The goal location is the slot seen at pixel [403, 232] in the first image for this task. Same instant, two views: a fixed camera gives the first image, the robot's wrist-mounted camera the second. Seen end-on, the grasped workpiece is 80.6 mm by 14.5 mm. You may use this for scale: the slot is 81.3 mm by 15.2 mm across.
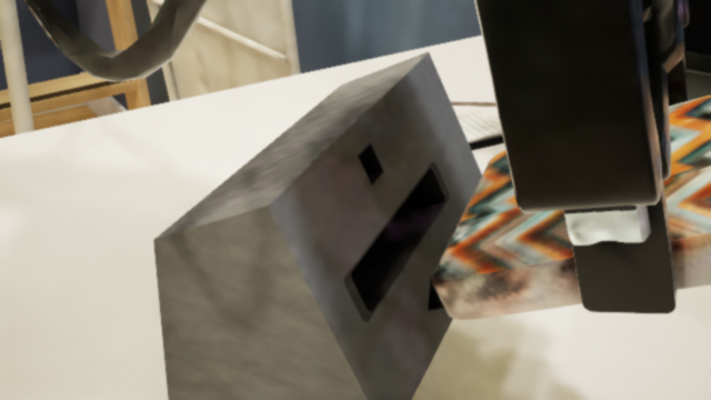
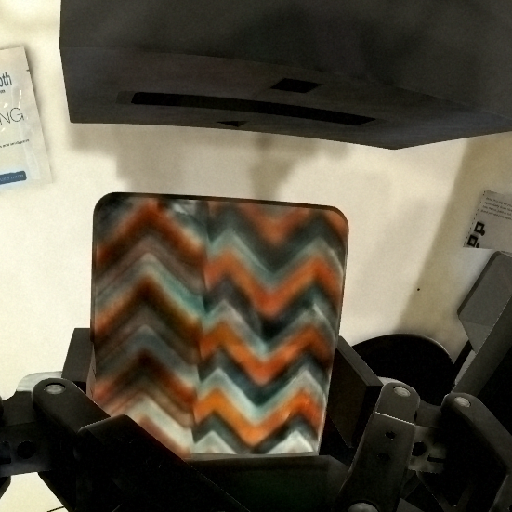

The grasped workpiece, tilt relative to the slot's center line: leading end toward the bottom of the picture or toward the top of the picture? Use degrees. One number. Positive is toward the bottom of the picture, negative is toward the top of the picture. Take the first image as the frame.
-1.3
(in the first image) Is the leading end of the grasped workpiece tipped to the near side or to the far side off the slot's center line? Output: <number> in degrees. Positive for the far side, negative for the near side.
0.7
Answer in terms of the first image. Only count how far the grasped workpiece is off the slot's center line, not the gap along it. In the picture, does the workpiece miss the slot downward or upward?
It misses downward in the picture.
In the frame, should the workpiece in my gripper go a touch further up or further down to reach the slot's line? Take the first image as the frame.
up
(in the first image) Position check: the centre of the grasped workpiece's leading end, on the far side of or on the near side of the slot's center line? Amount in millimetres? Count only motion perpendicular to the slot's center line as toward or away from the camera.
Near side, 10.7 mm
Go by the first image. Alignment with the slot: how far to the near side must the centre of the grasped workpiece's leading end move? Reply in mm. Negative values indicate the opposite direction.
-10.7
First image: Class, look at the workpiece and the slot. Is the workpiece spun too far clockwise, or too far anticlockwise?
anticlockwise
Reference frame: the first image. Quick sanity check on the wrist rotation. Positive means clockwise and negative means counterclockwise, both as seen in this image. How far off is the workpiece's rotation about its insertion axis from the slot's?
-4.7°
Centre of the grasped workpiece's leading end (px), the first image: (470, 229)
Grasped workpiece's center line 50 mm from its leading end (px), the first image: (625, 196)
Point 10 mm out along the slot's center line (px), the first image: (428, 226)
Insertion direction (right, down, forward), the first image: [-0.82, 0.23, 0.52]
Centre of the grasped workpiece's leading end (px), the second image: (225, 197)
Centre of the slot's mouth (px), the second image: (259, 107)
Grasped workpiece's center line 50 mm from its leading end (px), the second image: (215, 354)
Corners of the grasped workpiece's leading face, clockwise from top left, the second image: (102, 191), (344, 206), (326, 207), (104, 193)
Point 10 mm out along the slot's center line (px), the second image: (260, 137)
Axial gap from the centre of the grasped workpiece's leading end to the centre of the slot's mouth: 29.9 mm
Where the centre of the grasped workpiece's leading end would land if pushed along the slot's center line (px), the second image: (225, 103)
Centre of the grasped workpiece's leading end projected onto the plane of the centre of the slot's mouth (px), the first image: (392, 248)
